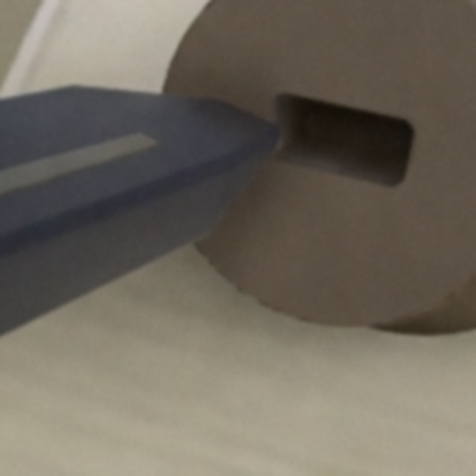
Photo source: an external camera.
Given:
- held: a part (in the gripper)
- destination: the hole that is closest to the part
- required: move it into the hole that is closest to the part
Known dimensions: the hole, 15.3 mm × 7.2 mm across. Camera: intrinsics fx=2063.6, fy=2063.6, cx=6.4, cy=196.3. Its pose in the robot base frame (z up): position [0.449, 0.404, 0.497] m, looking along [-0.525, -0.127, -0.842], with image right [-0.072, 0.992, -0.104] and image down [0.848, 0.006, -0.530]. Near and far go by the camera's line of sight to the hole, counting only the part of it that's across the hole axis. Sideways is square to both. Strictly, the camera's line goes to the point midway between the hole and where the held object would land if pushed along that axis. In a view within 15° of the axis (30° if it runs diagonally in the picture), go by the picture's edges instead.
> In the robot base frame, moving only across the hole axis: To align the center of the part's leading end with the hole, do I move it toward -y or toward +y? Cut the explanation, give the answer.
+y

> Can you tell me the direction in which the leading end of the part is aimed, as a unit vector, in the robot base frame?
[-0.62, 0.38, -0.69]

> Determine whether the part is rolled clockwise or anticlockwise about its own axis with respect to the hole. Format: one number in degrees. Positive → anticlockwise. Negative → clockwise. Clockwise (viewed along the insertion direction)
-10

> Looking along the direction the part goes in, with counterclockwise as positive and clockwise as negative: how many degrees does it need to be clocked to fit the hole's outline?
10°

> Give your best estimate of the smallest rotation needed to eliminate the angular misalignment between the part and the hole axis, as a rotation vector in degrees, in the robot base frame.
[-4, -1, 3]

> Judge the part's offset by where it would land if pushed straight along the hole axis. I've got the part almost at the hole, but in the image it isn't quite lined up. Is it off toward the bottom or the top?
top

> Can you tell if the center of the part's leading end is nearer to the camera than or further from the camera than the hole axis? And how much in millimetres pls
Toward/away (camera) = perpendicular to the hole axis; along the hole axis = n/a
Further, 7.7 mm

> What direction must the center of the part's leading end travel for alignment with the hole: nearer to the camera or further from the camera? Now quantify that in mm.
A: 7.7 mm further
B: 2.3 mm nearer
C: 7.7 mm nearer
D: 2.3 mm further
C

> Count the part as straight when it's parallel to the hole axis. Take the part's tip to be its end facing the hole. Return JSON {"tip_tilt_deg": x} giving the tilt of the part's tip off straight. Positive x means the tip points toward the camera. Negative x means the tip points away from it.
{"tip_tilt_deg": 5}

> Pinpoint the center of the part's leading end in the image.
(246, 124)

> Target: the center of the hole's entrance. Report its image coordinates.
(337, 139)

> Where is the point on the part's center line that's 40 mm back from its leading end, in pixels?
(66, 184)

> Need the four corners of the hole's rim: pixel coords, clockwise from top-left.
(273, 90), (416, 121), (402, 190), (261, 157)

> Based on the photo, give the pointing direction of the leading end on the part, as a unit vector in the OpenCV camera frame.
[0.49, -0.16, 0.86]

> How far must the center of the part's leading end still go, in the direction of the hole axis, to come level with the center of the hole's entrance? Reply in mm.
2.1 mm

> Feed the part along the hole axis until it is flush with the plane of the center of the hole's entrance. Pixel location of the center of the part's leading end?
(252, 122)
